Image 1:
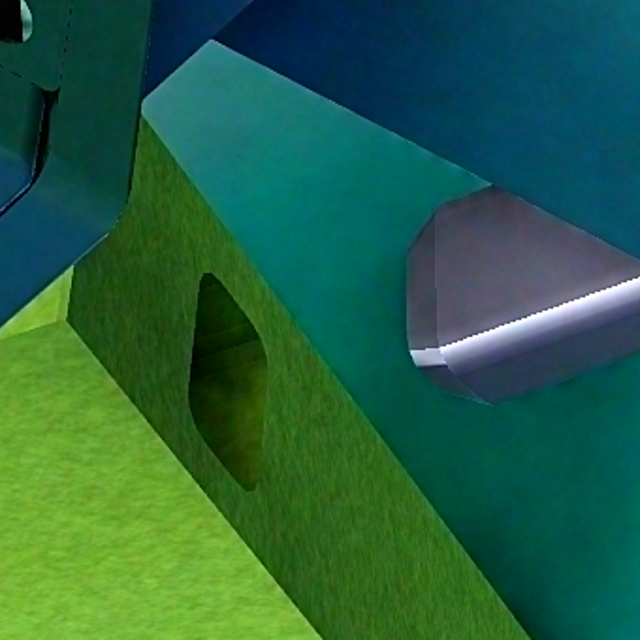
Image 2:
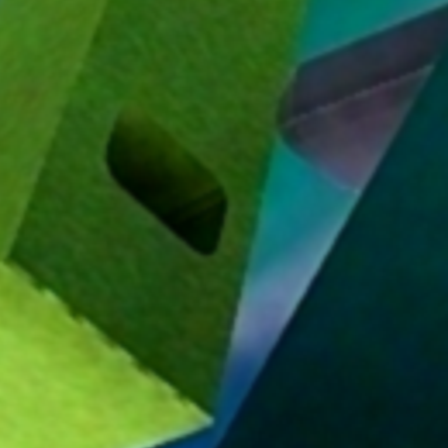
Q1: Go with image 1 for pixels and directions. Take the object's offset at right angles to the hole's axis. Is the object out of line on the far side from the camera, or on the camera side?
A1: On the camera side, 3.7 mm.
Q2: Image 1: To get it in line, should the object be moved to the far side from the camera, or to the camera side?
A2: To the far side from the camera, 3.7 mm.
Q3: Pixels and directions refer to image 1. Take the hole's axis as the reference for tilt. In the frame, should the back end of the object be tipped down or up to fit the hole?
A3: down
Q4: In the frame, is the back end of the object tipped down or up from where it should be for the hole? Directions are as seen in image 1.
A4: up
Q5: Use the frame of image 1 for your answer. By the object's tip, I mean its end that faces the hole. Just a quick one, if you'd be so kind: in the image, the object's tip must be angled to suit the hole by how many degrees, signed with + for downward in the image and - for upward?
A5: -2°
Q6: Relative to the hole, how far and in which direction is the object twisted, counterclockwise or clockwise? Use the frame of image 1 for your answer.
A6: It's twisted 10° counterclockwise.
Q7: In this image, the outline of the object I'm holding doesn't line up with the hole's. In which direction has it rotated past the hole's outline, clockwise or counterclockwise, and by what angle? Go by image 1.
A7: Counterclockwise, 10°.
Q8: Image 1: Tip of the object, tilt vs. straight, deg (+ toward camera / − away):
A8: -6°
